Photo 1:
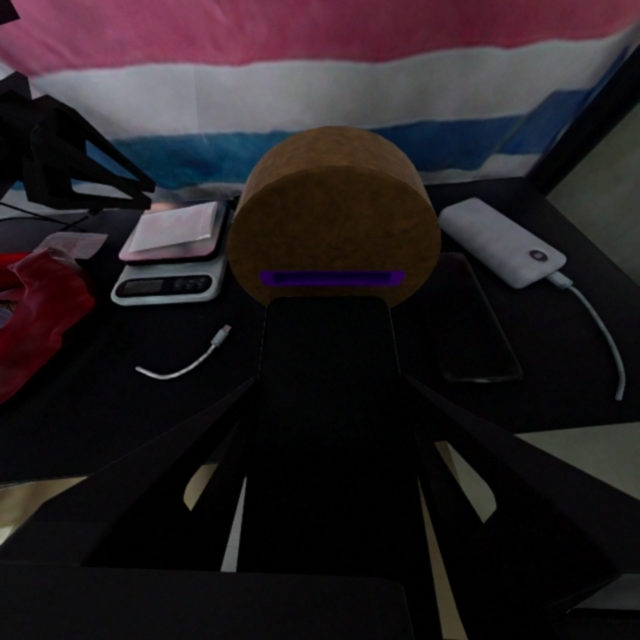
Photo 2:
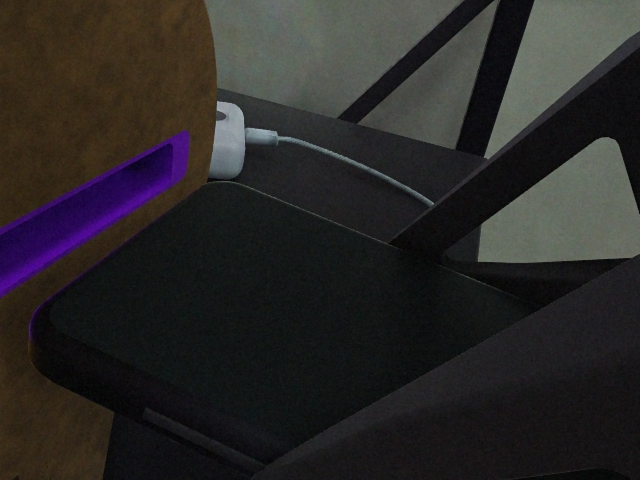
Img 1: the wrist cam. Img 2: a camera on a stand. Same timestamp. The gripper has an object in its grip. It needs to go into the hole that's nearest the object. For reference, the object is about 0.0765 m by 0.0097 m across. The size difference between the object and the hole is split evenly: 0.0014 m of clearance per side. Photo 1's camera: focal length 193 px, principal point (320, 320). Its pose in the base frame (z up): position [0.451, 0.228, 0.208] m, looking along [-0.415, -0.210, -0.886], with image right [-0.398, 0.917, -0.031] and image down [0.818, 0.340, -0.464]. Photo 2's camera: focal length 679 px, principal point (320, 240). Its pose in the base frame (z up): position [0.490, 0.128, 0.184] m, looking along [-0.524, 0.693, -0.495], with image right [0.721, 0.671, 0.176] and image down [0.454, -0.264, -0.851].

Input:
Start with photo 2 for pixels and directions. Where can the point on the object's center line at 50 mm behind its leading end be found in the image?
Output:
(346, 341)
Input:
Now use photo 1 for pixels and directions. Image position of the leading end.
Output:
(326, 298)
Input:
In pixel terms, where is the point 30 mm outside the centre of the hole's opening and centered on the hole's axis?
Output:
(331, 317)
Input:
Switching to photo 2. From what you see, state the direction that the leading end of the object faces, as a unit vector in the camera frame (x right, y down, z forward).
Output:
[-0.91, -0.38, 0.16]
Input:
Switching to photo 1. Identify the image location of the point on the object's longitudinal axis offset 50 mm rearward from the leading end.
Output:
(328, 378)
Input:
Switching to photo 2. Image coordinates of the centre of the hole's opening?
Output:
(79, 217)
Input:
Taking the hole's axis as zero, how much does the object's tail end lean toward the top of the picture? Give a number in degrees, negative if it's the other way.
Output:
-3
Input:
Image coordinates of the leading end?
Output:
(130, 247)
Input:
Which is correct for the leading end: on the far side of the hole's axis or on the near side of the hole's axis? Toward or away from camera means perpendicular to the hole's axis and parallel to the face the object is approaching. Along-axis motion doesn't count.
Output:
near side
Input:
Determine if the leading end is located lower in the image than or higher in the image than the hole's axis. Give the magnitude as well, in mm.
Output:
lower, 2.2 mm
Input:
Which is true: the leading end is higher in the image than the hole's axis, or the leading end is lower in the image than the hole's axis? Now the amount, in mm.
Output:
lower, 2.2 mm
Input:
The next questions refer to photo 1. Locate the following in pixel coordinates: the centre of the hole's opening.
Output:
(331, 278)
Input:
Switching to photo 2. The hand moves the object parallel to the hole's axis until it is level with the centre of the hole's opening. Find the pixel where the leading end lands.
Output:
(70, 224)
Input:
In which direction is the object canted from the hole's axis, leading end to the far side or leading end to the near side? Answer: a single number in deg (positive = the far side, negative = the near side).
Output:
-4
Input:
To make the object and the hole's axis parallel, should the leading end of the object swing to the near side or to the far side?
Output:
far side
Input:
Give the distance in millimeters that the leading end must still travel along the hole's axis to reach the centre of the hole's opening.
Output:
15.2 mm
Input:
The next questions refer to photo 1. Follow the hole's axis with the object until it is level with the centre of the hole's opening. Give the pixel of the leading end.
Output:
(326, 279)
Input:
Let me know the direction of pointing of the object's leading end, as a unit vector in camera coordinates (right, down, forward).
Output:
[-0.01, -0.92, 0.39]
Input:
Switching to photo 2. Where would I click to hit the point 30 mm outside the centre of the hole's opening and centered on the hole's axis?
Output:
(199, 261)
